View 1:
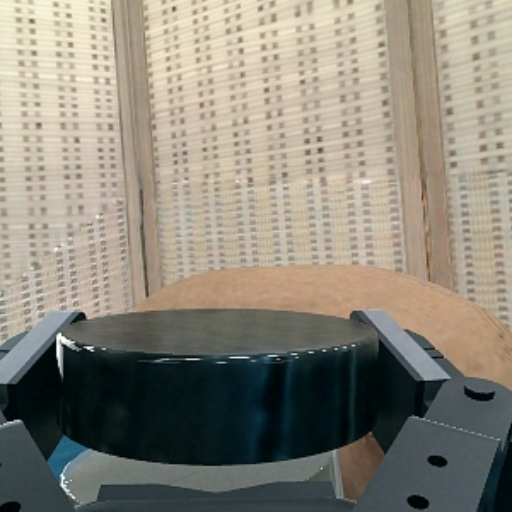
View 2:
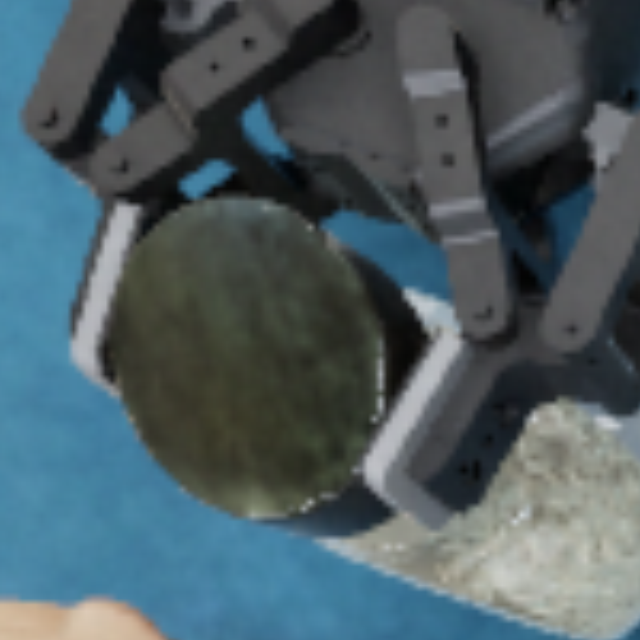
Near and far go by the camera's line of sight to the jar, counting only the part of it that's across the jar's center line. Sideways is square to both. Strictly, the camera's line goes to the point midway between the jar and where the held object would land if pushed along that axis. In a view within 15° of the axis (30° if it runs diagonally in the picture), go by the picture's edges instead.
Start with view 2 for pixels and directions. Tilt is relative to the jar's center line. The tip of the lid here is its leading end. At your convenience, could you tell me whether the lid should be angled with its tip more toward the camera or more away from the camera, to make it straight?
Away
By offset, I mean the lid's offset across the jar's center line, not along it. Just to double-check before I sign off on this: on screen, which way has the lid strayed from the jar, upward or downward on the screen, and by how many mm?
Upward, 2.5 mm
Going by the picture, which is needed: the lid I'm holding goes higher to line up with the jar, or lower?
lower
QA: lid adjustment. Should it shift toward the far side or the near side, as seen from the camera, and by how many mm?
Near side, 4.8 mm
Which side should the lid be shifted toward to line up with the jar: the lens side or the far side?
the lens side
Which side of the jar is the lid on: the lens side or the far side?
the far side
